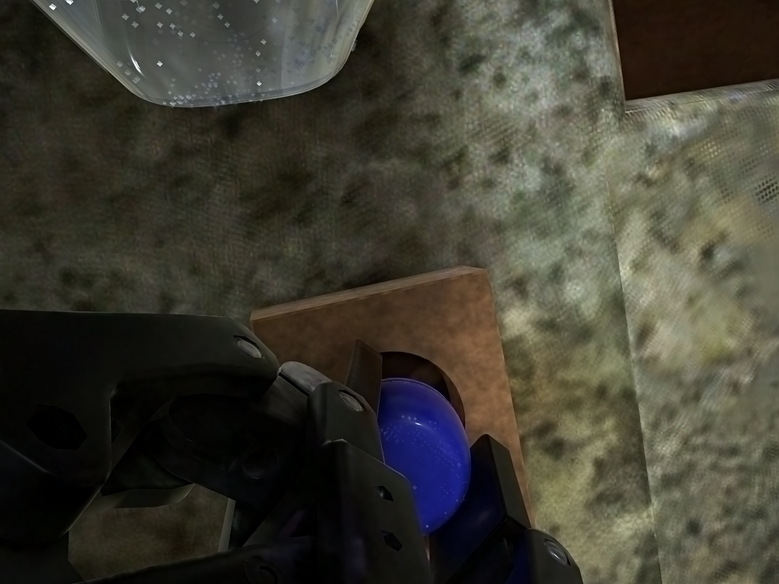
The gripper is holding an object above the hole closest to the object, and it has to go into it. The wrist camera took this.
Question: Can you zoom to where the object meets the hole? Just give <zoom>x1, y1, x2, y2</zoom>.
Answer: <zoom>190, 290, 470, 570</zoom>
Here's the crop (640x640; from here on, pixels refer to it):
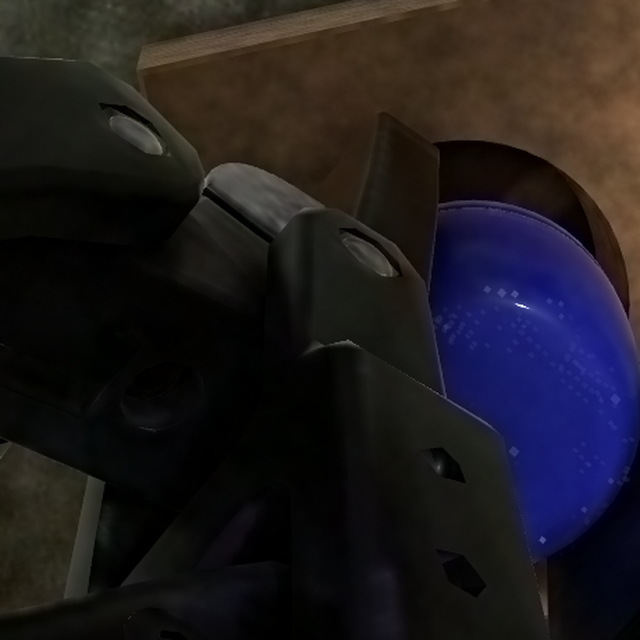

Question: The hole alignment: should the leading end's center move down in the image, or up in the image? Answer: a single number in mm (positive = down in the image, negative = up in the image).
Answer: 0

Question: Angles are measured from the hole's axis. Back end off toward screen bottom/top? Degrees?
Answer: Toward screen bottom, 8°

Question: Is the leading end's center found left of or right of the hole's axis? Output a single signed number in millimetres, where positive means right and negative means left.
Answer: 0

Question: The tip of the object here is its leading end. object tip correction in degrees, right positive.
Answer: -9

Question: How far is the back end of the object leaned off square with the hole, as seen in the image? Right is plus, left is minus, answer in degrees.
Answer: -9°

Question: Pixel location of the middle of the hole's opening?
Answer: (460, 313)

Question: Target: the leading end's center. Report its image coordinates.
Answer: (472, 332)

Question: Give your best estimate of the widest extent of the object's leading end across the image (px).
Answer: 290 px

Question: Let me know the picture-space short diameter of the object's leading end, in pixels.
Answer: 268 px

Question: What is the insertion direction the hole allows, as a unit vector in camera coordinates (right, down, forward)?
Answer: [-0.16, -0.07, 0.98]

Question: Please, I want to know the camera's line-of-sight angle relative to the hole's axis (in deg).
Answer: 17°

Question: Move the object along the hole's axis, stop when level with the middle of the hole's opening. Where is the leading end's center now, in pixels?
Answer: (460, 313)
